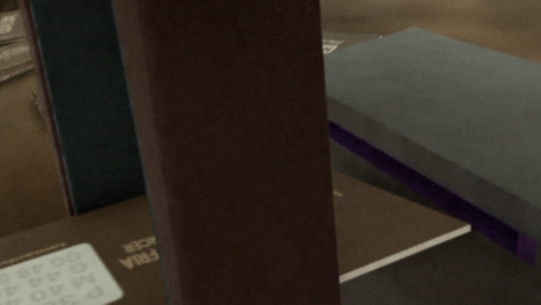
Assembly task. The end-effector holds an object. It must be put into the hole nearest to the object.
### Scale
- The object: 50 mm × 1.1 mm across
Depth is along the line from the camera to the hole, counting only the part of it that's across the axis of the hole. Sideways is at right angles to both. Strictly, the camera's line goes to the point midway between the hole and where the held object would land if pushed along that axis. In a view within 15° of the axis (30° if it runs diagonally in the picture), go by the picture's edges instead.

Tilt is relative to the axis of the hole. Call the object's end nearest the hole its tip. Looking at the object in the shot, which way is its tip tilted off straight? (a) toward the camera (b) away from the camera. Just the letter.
b
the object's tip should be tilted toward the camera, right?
yes
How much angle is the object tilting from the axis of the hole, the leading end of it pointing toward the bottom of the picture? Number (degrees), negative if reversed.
2
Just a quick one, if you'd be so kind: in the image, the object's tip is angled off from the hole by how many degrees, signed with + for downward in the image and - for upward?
+2°
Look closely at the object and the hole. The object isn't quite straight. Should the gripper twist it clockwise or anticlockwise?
clockwise
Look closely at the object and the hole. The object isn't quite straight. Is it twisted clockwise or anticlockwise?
anticlockwise
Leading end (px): [360, 183]
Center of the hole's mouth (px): [397, 170]
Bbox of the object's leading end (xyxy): [286, 151, 470, 230]
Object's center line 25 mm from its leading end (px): [250, 220]
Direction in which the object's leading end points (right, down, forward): [0.92, -0.22, 0.32]
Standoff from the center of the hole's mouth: 8.9 mm
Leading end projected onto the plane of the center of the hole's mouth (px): [397, 169]
